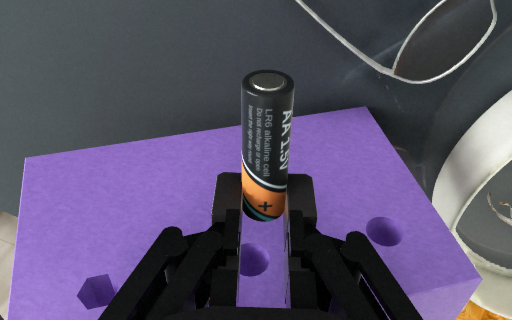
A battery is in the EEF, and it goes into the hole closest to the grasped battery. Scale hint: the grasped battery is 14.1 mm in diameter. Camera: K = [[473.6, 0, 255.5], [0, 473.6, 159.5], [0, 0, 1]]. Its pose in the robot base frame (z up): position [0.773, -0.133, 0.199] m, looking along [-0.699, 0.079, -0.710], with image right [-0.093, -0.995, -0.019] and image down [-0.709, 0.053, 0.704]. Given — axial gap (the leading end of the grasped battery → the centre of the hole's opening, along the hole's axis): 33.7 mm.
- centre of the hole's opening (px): [250, 259]
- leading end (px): [263, 209]
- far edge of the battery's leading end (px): [263, 195]
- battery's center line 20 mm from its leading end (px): [265, 163]
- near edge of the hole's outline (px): [249, 276]
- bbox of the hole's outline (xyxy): [230, 243, 269, 276]
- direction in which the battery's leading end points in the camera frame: [-0.02, 0.77, 0.64]
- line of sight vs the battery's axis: 44°
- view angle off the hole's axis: 33°
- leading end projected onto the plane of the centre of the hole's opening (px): [260, 266]
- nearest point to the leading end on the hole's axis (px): [251, 202]
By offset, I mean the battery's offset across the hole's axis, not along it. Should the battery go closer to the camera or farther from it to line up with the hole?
Farther
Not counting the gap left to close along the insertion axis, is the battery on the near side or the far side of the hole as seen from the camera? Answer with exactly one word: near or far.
near
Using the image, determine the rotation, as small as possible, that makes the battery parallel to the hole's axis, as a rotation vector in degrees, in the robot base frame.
[-1, -5, -1]
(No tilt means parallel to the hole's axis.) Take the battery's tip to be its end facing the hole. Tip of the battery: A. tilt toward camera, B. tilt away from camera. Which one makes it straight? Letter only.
B
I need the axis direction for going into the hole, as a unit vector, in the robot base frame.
[-0.99, 0.12, 0.00]
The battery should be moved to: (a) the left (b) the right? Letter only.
a
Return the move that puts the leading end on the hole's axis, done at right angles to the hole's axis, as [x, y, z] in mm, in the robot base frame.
[0.5, 3.9, -3.1]
